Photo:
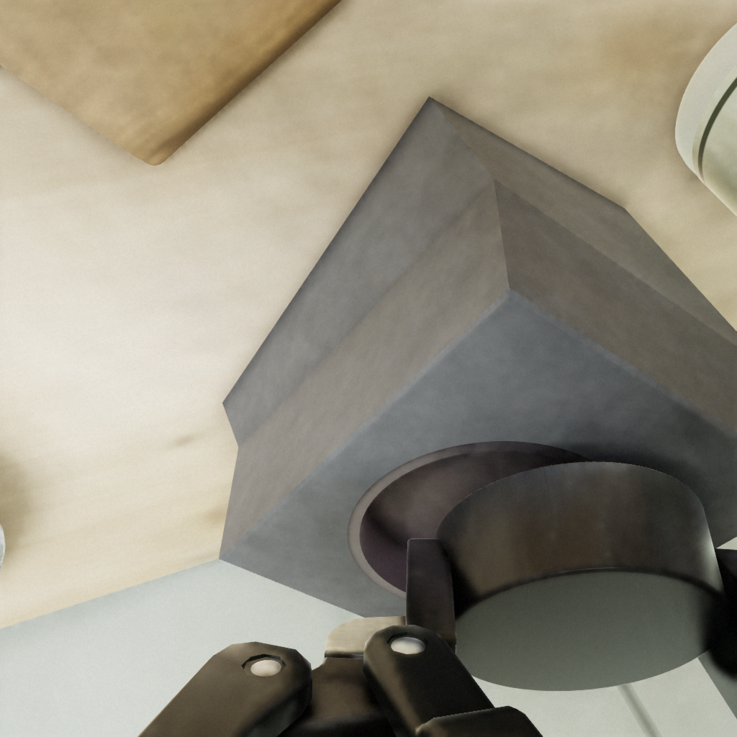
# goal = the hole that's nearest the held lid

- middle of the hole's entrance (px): (488, 536)
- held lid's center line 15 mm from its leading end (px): (578, 612)
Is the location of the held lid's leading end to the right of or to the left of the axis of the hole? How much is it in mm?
right, 14.6 mm
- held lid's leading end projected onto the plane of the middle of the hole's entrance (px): (561, 512)
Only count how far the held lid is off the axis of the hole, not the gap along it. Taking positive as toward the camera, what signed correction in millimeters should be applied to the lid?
-5.6 mm
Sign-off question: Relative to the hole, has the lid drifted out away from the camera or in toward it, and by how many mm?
In toward the camera, 5.6 mm
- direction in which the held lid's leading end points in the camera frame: [0.00, -0.75, 0.66]
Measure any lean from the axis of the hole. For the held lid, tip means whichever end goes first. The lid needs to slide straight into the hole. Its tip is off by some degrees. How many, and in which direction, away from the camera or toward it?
5 degrees, toward the camera.
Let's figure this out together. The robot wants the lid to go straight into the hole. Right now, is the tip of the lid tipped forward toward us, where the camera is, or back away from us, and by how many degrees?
Forward toward us, 5 degrees.
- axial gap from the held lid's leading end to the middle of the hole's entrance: 5.8 mm
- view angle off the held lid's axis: 60°
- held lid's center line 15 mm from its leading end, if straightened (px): (577, 608)
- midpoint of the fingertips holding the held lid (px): (567, 588)
